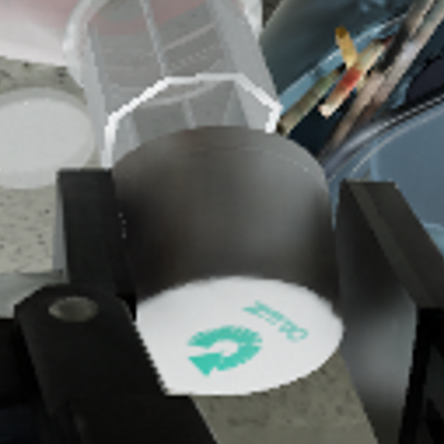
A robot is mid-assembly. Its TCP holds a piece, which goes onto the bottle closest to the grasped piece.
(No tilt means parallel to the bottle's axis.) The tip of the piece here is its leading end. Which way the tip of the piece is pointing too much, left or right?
It points too much to the right.
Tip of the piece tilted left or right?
Right
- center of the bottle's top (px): (190, 136)
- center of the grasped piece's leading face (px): (210, 199)
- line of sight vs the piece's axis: 53 degrees
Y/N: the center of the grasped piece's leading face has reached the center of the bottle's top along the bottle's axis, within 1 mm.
no
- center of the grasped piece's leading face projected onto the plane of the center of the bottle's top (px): (192, 137)
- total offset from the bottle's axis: 0.4 mm
